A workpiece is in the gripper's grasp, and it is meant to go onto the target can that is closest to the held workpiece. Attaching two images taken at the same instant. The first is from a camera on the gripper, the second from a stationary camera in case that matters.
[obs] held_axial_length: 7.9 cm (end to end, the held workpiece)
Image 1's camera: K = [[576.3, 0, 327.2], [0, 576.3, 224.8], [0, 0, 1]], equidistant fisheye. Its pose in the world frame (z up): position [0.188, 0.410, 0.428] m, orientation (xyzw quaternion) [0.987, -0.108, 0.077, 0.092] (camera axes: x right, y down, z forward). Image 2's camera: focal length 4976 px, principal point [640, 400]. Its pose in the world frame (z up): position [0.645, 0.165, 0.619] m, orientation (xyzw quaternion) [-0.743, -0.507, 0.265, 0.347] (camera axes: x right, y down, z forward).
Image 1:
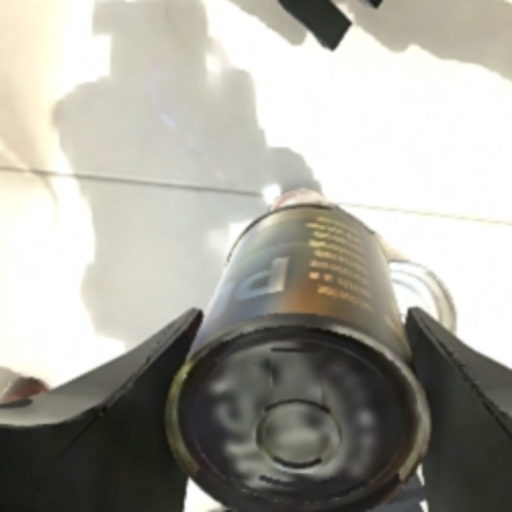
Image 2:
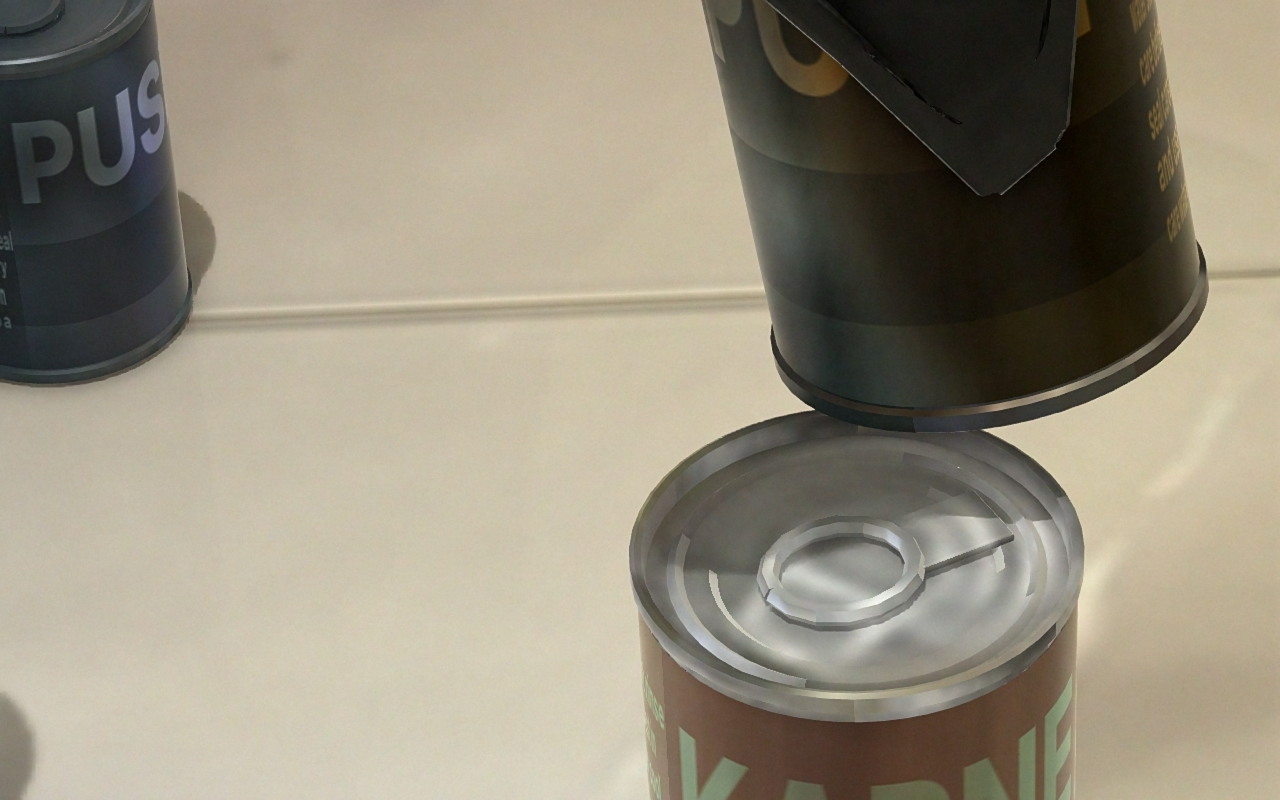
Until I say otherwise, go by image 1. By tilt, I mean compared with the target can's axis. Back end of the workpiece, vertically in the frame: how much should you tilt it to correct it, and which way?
8°, up

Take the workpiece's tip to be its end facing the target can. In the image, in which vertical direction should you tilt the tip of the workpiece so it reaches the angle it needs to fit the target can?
Down

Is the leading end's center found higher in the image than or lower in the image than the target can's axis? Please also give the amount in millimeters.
Higher, 22.1 mm

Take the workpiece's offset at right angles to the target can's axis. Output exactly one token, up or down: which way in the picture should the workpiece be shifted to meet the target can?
down

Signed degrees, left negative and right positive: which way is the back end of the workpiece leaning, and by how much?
-9°

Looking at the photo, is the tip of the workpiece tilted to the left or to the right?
To the right.
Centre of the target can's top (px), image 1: [387, 332]
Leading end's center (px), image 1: [308, 282]
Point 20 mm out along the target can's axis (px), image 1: [404, 353]
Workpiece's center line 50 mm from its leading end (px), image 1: [302, 364]
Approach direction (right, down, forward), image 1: [-0.17, -0.16, 0.97]
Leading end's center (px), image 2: [990, 317]
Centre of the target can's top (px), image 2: [856, 545]
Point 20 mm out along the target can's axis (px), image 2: [853, 412]
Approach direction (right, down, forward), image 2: [0.04, 0.79, 0.62]
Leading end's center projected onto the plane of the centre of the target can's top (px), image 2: [990, 371]
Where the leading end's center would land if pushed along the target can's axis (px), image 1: [304, 276]

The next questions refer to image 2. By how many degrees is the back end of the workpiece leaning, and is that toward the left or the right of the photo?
10°, toward the left.

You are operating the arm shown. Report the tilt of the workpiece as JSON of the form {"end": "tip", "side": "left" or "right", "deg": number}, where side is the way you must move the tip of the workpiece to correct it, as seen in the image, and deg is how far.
{"end": "tip", "side": "left", "deg": 10}

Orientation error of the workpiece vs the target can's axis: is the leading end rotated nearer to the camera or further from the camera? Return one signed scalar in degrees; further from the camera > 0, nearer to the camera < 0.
-8

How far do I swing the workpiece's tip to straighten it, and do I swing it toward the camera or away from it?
8°, away from the camera
